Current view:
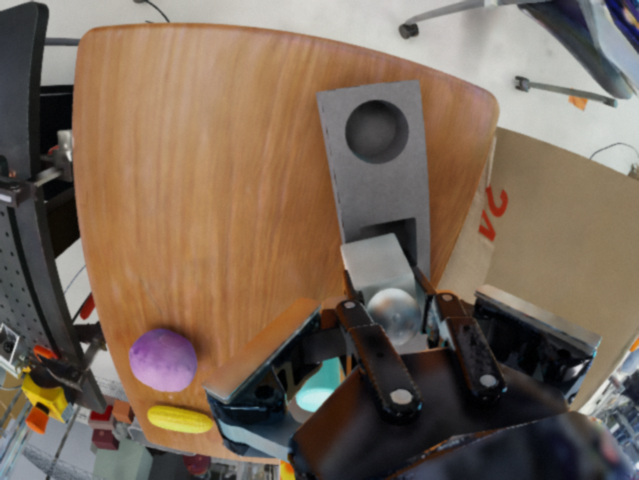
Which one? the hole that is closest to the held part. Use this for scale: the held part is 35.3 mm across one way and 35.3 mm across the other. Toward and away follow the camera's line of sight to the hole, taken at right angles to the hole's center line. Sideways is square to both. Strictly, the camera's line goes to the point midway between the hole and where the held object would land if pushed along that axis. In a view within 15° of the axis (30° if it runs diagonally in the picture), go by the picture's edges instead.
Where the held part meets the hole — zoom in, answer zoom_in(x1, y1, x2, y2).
zoom_in(270, 160, 500, 390)
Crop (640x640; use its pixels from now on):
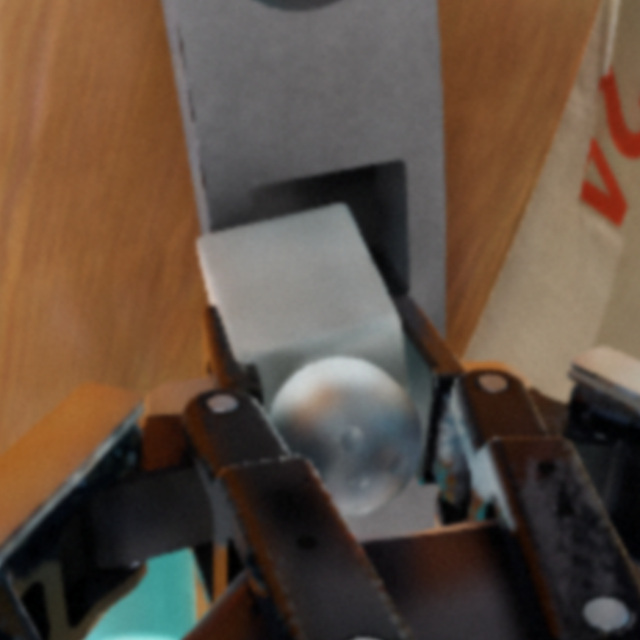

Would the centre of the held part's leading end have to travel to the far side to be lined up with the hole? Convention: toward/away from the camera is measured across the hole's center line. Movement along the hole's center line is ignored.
no

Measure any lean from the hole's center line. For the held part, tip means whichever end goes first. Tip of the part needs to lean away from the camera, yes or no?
No

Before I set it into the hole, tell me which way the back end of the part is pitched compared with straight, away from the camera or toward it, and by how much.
Toward the camera by 10°

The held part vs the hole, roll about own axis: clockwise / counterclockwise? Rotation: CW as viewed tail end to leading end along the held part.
counterclockwise

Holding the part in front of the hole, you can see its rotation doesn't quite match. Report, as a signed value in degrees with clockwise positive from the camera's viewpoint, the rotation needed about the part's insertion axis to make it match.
+3 degrees

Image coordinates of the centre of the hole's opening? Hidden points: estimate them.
(334,244)

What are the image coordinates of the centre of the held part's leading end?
(284,288)

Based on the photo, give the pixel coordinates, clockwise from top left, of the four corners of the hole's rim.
(247,187), (405,158), (409,294), (265,324)

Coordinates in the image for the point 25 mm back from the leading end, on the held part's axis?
(302,333)

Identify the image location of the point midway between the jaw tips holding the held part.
(306,343)

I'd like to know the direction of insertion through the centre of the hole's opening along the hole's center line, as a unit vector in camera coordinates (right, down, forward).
[-0.06, -0.45, 0.89]

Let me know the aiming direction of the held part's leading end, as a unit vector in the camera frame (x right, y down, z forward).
[0.01, -0.29, 0.96]

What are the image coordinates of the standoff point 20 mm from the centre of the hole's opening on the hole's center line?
(357,288)

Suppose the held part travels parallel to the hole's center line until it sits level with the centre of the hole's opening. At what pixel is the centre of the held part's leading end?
(280,278)
